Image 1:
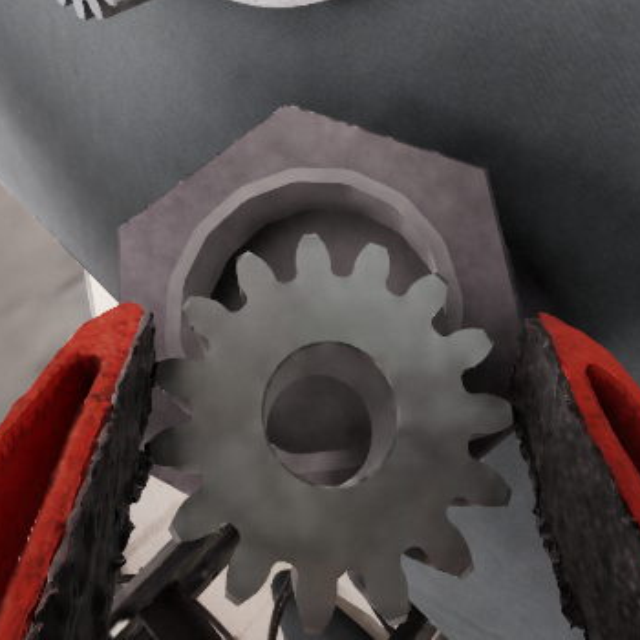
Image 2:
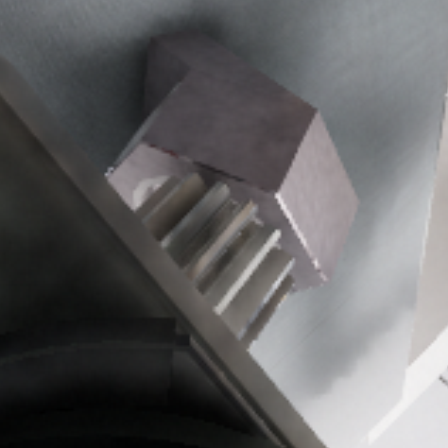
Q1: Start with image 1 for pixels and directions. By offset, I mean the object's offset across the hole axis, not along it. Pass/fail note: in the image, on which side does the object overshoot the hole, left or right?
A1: Right
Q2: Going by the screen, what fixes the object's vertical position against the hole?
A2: Bring it higher
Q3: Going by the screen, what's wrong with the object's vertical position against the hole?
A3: It's low
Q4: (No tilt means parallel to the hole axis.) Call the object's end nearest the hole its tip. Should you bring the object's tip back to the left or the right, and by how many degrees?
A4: The right, 12°
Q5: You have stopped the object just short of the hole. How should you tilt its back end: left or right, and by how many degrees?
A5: Left, 12°
